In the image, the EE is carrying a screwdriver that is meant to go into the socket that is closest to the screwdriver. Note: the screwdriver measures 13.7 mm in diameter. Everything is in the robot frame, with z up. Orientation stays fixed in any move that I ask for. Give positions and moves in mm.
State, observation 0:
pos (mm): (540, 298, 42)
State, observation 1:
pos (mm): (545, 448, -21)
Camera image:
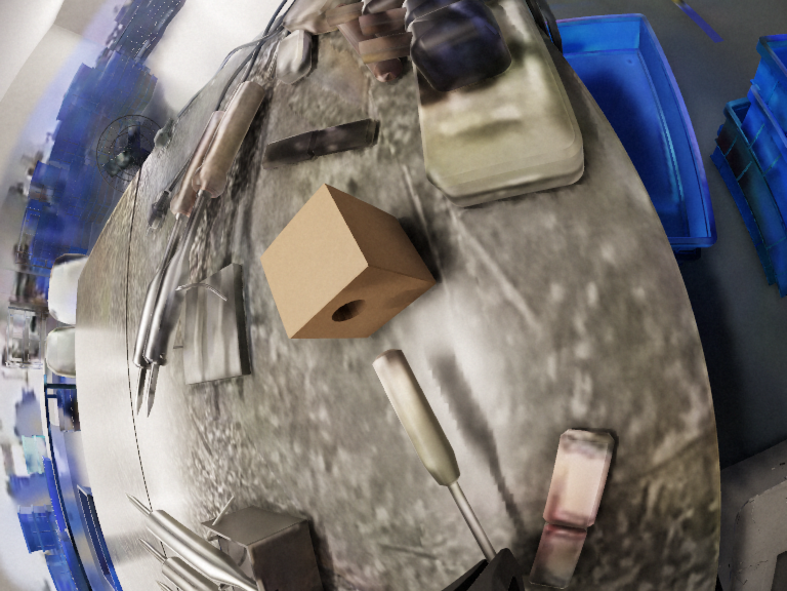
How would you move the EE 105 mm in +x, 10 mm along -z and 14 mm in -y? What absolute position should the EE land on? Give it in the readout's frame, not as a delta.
(650, 434, -31)
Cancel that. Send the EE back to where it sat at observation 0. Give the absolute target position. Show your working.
Now at (545, 448, -21)
Move by (-5, -150, 63)
x: 545 - 5 = 540
y: 448 - 150 = 298
z: -21 + 63 = 42
Answer: (540, 298, 42)
